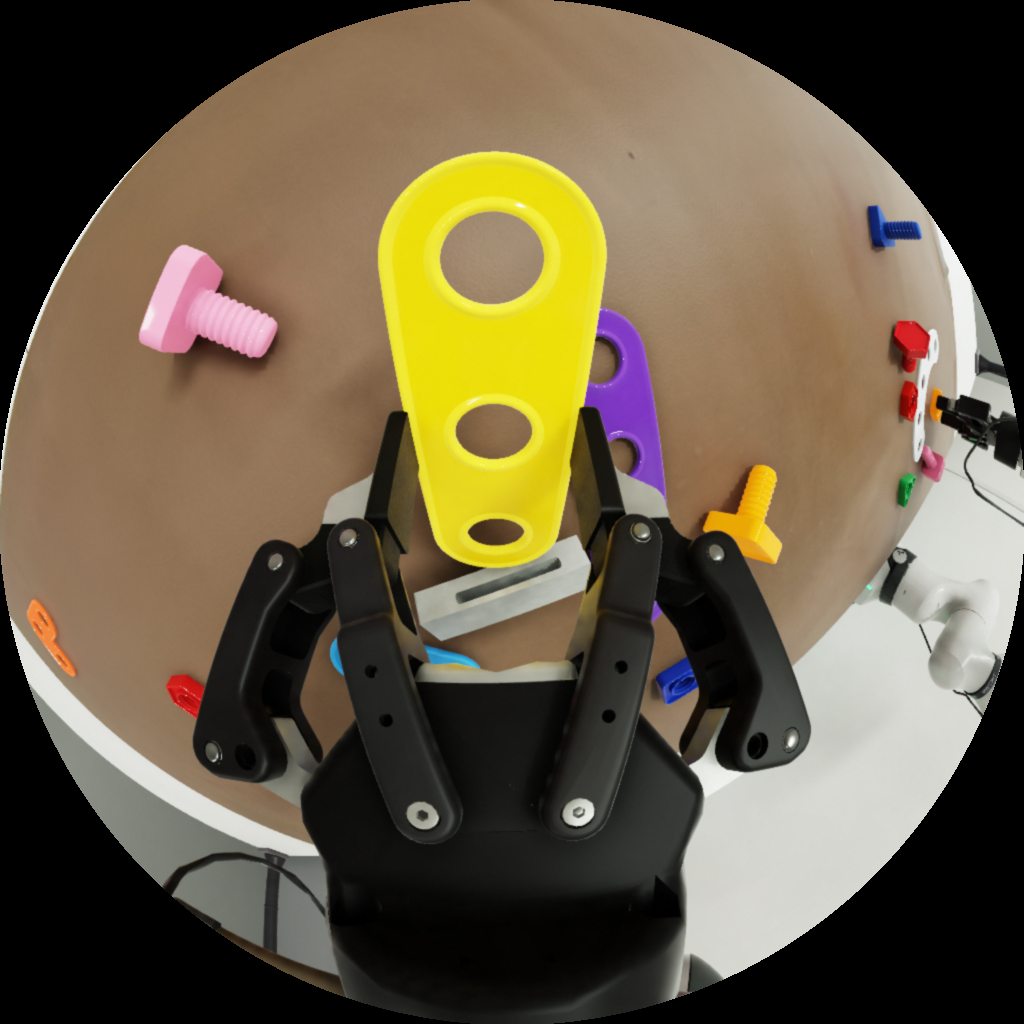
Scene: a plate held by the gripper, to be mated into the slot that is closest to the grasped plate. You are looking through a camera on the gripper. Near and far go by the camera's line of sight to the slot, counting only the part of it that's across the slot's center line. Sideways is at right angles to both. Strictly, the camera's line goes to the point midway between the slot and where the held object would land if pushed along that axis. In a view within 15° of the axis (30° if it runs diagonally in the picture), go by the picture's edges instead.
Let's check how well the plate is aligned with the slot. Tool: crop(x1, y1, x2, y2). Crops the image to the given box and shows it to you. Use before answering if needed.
crop(130, 0, 740, 610)
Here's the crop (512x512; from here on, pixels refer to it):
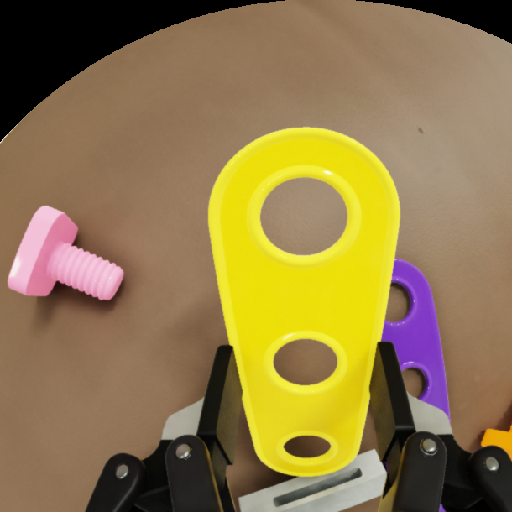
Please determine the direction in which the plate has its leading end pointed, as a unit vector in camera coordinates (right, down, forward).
[-0.02, 0.63, 0.78]
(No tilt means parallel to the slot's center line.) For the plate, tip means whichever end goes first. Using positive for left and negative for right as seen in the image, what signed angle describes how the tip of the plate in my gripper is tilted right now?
11°
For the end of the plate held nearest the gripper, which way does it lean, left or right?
right
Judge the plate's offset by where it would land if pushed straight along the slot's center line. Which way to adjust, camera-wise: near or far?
Near.
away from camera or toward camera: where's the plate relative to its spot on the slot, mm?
away from camera, 9 mm
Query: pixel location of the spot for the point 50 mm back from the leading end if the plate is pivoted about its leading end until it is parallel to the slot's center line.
[284, 421]
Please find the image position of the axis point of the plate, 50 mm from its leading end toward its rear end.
[306, 415]
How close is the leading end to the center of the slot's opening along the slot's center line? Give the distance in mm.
3 mm
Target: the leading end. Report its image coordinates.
[308, 474]
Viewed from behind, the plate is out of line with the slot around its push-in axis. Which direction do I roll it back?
Counterclockwise
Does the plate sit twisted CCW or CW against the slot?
It sits twisted 15° CW.
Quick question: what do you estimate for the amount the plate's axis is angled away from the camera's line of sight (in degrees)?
30°
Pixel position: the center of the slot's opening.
[317, 487]
